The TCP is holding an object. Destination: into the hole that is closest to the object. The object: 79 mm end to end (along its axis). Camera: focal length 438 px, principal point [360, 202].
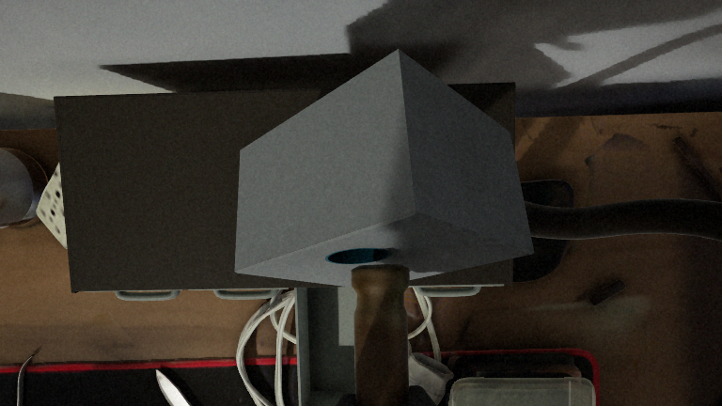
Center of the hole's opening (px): [358, 256]
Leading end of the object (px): [379, 264]
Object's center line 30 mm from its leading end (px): [386, 390]
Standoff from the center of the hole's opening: 3 mm
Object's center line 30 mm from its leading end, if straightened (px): [389, 394]
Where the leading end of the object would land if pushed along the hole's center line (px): [378, 253]
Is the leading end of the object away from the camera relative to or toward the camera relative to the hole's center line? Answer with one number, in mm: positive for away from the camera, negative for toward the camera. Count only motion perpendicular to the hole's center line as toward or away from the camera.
-2
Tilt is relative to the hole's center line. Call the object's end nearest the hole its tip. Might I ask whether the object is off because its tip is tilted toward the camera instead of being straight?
Yes
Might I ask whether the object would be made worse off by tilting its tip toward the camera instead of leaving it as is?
Yes
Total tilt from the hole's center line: 11 deg
